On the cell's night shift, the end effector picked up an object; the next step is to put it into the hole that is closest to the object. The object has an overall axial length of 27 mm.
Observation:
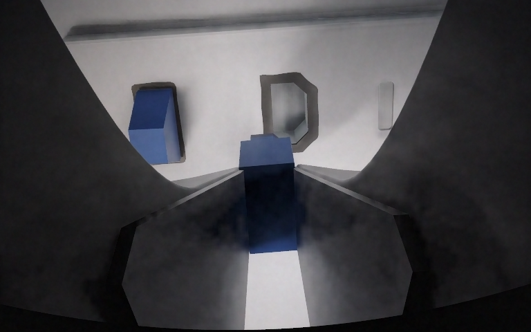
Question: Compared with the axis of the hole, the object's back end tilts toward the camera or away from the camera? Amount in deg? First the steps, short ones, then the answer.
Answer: Leading end at (268, 163)
20 mm back along its center line: (270, 196)
If it were straight, that would be at (269, 199)
The difference has a component of 2.6 px toward the camera
At about 3.91 px/mm, that's 2.6 / 3.91 = 0.7 mm
Its back end leans asin(0.7 / 20) = 2° that way, so its leading end points away from the camera
Answer: Toward, 2°
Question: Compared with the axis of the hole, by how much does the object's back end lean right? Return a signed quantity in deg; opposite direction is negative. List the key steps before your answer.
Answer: Leading end at (268, 163)
20 mm back along its center line: (270, 196)
If it were straight, that would be at (269, 199)
The difference has a component of 0.8 px right
At about 4.4 px/mm, that's 0.8 / 4.4 = 0.2 mm
Its back end leans asin(0.2 / 20) = 1° that way, so its leading end points left
Answer: +1
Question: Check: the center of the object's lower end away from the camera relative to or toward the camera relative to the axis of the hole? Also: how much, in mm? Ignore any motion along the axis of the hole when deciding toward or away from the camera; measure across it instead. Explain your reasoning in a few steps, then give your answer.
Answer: Leading end at (268, 163), hole at (290, 114)
Gap along the axis ≈ 16.5 mm
Pushed straight in, it lands at (268, 140)
Its miss has a component of 24.0 px away from the camera
Scale that way ≈ 3.3 px/mm
Offset = 24.0 / 3.3 = 7.3 mm
Answer: Away, 7.3 mm
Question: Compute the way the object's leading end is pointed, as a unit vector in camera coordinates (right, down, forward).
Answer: [-0.01, -0.38, 0.93]
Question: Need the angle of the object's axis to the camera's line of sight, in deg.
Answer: 22°
